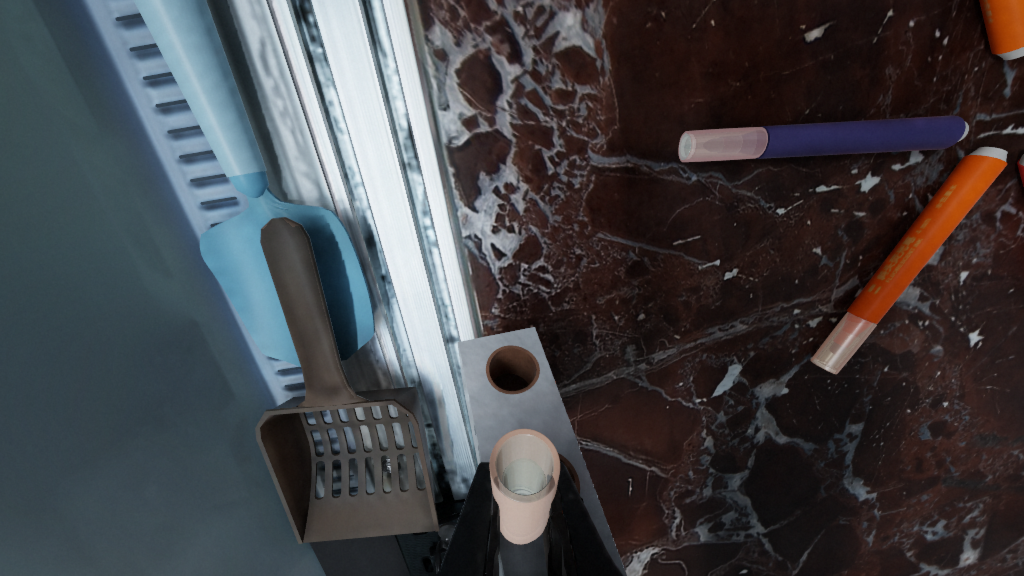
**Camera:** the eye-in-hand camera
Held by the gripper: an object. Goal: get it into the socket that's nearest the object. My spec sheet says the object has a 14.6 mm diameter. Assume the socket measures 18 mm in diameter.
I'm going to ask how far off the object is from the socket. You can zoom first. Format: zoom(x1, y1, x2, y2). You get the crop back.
zoom(380, 376, 580, 576)
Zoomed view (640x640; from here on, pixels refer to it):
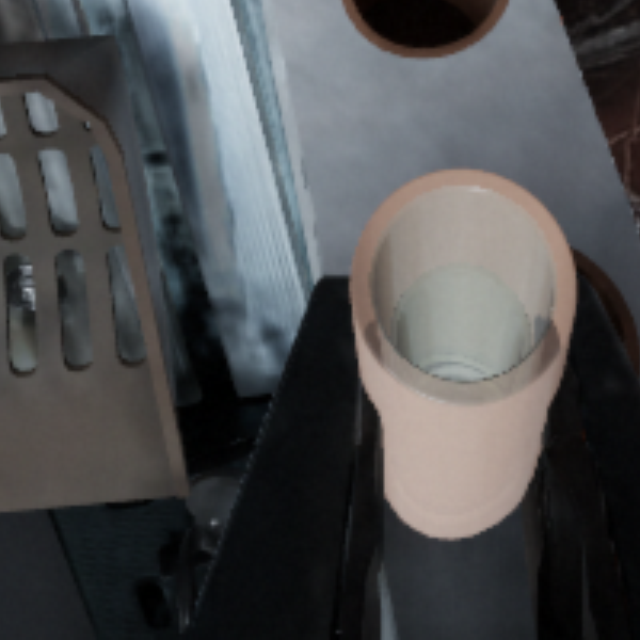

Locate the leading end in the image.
(455, 438)

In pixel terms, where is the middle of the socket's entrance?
(532, 345)

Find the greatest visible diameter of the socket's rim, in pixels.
210 px

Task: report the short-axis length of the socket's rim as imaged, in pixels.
183 px

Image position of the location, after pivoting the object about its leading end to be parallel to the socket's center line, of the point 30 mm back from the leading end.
(486, 358)

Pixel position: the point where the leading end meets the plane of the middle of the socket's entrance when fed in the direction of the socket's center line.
(447, 457)

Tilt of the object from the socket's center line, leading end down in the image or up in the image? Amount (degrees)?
Down, 5 degrees

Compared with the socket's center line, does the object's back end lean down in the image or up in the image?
Up

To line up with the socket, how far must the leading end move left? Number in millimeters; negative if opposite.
-8

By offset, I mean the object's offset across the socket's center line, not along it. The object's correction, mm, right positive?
8 mm

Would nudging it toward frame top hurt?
No

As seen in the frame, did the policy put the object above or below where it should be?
Below
